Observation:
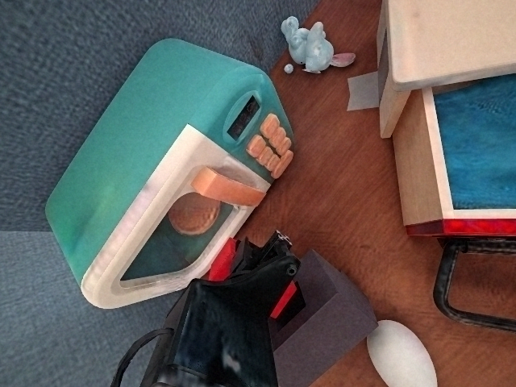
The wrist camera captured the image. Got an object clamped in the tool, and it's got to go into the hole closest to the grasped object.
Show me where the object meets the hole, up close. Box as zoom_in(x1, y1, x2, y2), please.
zoom_in(200, 230, 330, 360)
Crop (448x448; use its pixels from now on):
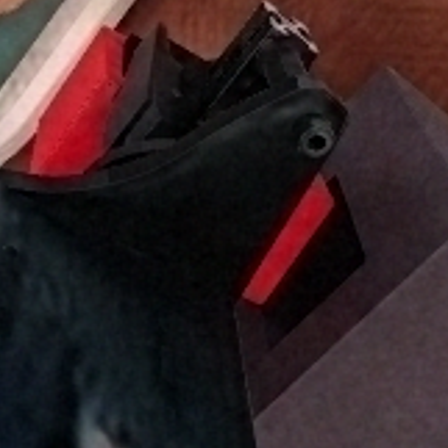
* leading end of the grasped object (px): [283, 215]
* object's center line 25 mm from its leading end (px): [197, 169]
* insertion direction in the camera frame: [0.75, 0.64, 0.17]
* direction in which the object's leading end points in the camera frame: [0.82, 0.53, 0.21]
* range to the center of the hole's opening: 18.5 cm
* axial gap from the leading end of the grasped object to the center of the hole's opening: 6 mm
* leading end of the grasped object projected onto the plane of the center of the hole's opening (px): [301, 228]
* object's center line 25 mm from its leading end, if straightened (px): [205, 155]
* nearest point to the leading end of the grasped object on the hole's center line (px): [286, 242]

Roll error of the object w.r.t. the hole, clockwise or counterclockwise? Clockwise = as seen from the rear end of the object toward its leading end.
counterclockwise

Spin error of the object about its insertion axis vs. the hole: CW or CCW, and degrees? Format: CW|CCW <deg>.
CCW 6

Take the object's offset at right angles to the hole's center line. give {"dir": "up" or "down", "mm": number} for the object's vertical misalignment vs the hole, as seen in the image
{"dir": "up", "mm": 4}

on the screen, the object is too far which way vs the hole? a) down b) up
b

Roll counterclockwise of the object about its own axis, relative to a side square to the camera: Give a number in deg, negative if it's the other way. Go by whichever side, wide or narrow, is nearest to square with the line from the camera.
-25

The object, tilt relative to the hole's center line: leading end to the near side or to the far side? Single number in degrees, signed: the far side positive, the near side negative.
0

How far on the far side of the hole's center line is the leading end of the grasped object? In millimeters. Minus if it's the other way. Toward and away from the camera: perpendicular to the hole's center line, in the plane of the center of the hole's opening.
7
